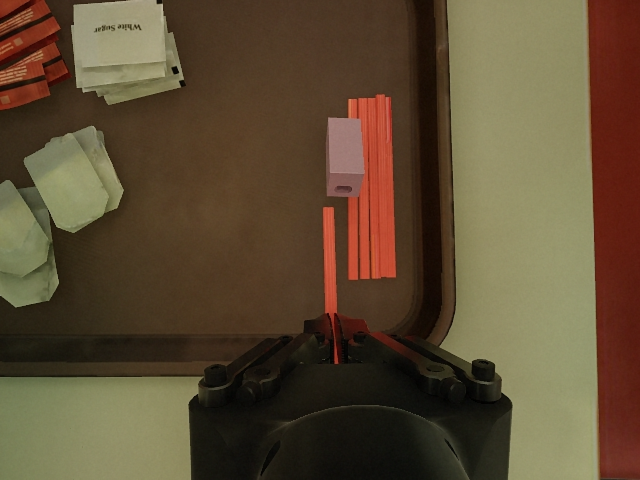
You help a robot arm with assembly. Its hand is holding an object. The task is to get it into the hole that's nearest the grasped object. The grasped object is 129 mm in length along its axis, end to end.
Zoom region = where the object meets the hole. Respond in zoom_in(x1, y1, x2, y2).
zoom_in(280, 150, 380, 250)
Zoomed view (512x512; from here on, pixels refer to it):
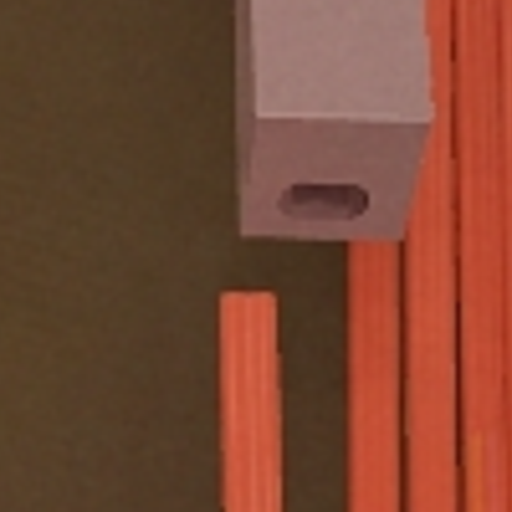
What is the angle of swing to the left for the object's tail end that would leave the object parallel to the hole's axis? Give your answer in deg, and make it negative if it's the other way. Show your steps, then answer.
Leading end at [247, 296]
20 mm back along its center line: [252, 460]
If it were straight, that would be at [251, 444]
The difference has a component of 0.5 px to the left
At about 8.72 px/mm, that's 0.5 / 8.72 = 0.1 mm
Its tail end leans asin(0.1 / 20) = 0° that way
So: 0
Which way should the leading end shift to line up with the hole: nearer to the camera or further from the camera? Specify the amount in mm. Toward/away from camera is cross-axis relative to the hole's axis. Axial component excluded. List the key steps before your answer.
Leading end at [247, 296], hole at [323, 201]
Gap along the axis ≈ 9.8 mm
Pushed straight in, it lands at [246, 229]
Its miss has a component of 24.2 px further from the camera
Scale that way ≈ 4.9 px/mm
Offset = 24.2 / 4.9 = 4.9 mm
So: nearer, 4.9 mm
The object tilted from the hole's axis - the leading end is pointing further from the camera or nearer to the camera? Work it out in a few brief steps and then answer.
If it were straight, the object would be seen about 57° from end-on
It's seen about 70° from end-on
Its tail end leans 70 - 57 = 13° further from the camera, so its leading end points nearer to the camera
So: nearer
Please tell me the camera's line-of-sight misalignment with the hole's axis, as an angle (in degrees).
54°
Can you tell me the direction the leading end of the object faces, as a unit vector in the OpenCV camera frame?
[-0.02, -0.96, 0.26]
